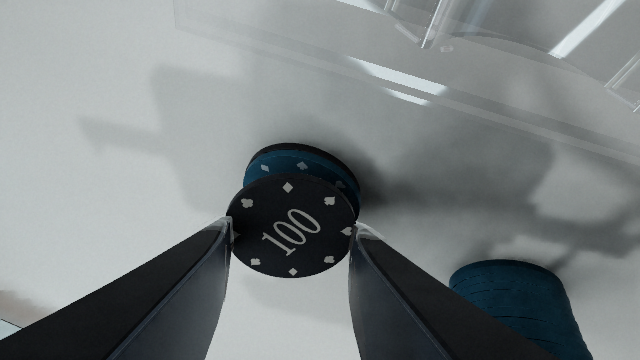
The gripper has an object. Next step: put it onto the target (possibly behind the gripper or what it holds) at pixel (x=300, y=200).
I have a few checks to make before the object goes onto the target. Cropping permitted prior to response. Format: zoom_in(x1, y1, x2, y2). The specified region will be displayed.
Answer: zoom_in(160, 80, 410, 330)
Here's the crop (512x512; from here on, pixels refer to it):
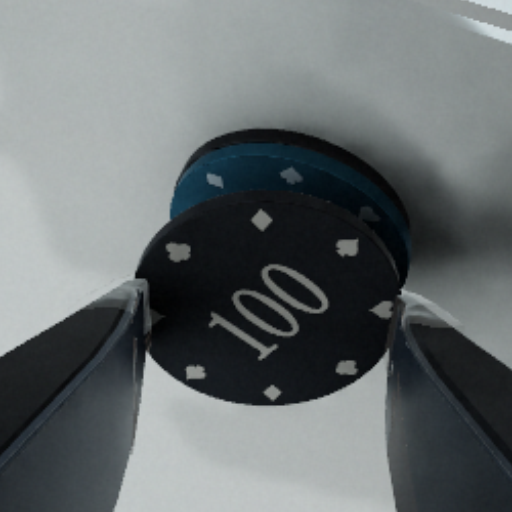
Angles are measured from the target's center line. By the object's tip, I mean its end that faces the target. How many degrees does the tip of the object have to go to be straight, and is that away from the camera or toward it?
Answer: 17°, toward the camera
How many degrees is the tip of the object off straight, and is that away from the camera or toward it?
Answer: 17°, away from the camera
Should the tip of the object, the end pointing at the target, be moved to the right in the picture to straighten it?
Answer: Yes
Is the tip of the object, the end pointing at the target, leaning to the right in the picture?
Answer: No
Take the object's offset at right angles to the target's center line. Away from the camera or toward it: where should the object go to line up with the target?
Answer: Away from it
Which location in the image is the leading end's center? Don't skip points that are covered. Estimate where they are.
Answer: (267, 299)
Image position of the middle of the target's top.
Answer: (286, 247)
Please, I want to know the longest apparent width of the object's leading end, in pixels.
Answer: 266 px
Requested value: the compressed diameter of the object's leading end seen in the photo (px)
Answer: 203 px
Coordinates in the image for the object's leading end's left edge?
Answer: (135, 271)
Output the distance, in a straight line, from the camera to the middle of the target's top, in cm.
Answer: 12.7 cm
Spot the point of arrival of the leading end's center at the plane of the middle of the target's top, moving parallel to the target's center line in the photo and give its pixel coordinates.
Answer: (288, 241)
